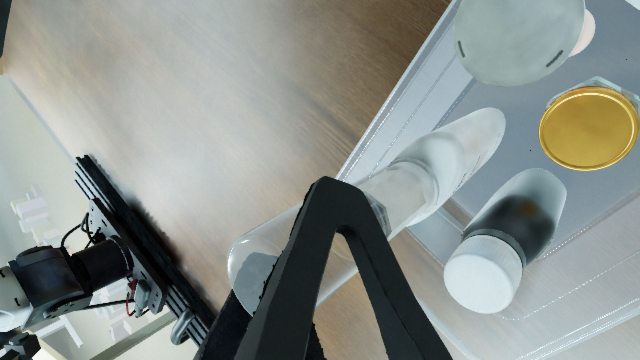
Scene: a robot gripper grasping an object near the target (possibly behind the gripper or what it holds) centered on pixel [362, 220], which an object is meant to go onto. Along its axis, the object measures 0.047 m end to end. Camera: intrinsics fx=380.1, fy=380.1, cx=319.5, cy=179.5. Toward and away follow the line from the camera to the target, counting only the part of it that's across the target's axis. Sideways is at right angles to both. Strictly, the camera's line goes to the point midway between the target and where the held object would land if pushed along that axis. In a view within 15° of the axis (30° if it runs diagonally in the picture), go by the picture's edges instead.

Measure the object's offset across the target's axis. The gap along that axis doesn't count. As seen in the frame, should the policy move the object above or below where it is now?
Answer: Below

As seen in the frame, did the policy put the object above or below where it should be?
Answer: Above

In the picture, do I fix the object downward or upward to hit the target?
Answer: Fix it downward in the picture.

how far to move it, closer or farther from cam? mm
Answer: farther, 3.0 mm

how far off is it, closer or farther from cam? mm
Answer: closer, 3.0 mm

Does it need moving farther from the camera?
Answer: Yes.
